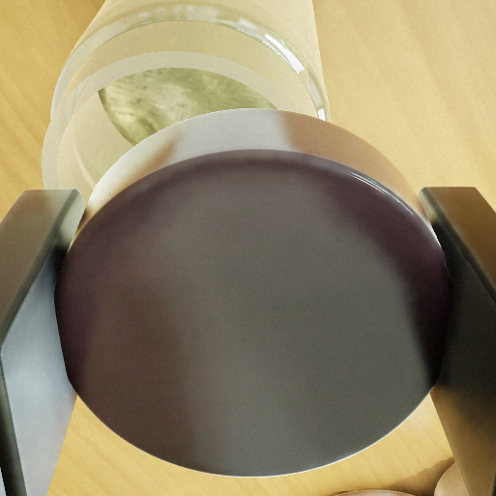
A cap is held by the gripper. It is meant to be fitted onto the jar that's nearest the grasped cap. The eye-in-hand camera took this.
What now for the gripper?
Swing the cap's back end 7° farther from the camera, pivoting on its leading end. Move the cap 9.9 mm left and 3.0 mm closer to the camera. Then push it straight on.
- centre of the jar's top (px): (183, 185)
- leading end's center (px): (252, 279)
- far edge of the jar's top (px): (178, 292)
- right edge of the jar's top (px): (324, 199)
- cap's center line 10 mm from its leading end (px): (254, 328)
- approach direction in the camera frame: [0.02, -0.62, 0.79]
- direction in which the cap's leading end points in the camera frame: [-0.01, -0.51, 0.86]
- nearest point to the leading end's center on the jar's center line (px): (172, 253)
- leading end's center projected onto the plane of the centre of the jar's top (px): (254, 210)
